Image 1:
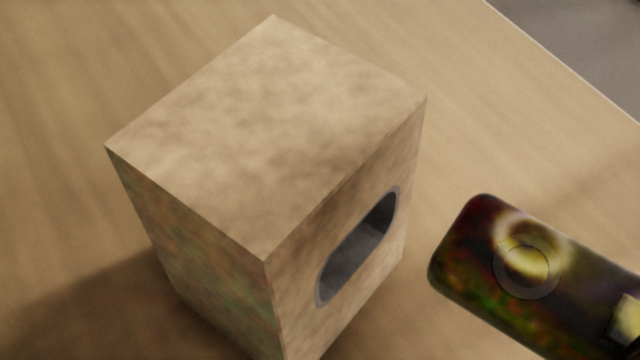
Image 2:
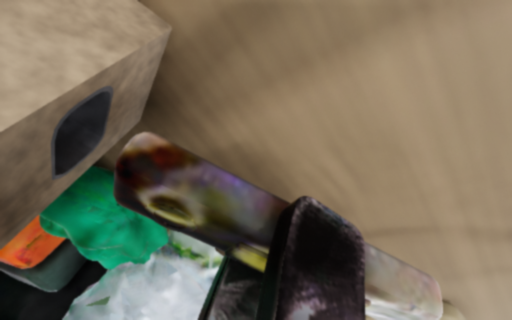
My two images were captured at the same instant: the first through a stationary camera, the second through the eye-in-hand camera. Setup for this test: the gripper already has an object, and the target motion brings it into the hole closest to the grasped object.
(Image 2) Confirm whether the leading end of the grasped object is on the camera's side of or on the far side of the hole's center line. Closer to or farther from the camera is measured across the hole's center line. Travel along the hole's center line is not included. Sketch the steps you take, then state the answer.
Image 2: leading end at (122, 163), hole at (83, 135)
Image 1: leading end at (447, 232), hole at (359, 246)
Let g be the gap along the axis, d the offset away from image 2's camera, and s the offset downward in image 2
s ≈ 1.1 mm
In image 2 it looks 11.1 mm out along the axis: 0.95 g + 0.32 d = 11.1
In image 1 it looks -13.8 mm across the axis (down is positive): 1.0 d + 0.07 s = -13.8
Solving: g = 16.4 mm, d = -13.9 mm
Answer: Camera's side
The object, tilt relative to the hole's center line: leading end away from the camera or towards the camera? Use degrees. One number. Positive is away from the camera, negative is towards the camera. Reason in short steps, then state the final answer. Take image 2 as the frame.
Leading end at (122, 163)
50 mm back along its center line: (281, 240)
If it were straight, that would be at (272, 256)
The difference has a component of 1.2 px towards the camera
At about 1.44 px/mm, that's 1.2 / 1.44 = 0.8 mm
Its rear end leans asin(0.8 / 50) = 1° that way, so its leading end points away from the camera
Answer: 1
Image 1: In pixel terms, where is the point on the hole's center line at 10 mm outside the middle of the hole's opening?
(393, 268)
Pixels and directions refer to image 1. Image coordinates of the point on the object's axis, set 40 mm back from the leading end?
(616, 331)
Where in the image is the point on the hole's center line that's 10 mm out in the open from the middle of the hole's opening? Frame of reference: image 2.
(113, 153)
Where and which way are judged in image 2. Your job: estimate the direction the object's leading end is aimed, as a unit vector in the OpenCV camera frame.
[-0.86, -0.46, -0.20]
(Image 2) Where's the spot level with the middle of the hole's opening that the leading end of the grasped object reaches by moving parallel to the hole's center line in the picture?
(62, 127)
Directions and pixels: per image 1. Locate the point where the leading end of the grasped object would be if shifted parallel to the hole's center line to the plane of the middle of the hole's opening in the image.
(388, 196)
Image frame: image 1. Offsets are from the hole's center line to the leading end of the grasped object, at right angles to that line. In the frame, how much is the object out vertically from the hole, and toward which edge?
13.9 mm, toward the top edge
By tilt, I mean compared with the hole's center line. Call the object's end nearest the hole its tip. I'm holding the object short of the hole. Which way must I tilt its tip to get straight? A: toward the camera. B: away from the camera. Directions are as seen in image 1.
B
